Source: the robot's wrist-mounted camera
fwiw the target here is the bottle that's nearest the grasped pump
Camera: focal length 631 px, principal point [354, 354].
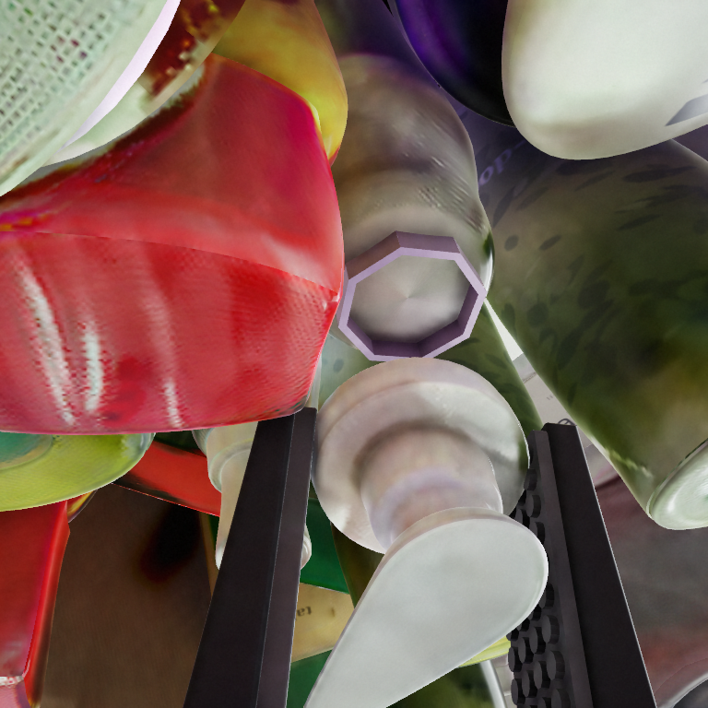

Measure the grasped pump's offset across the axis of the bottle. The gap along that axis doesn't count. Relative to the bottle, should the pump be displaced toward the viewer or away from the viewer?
Toward the viewer

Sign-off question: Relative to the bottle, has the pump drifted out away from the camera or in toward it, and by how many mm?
Out away from the camera, 4.7 mm

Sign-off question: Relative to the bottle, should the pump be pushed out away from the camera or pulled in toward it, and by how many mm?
In toward the camera, 4.7 mm

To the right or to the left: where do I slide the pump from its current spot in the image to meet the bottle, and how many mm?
To the right, 5.9 mm

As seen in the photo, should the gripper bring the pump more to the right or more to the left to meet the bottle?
It should bring it more to the right.

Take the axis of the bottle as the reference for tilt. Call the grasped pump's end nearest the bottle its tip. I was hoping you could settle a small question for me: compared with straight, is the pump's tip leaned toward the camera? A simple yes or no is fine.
No

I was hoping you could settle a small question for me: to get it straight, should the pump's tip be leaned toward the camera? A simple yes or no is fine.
Yes

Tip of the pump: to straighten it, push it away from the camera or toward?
Toward
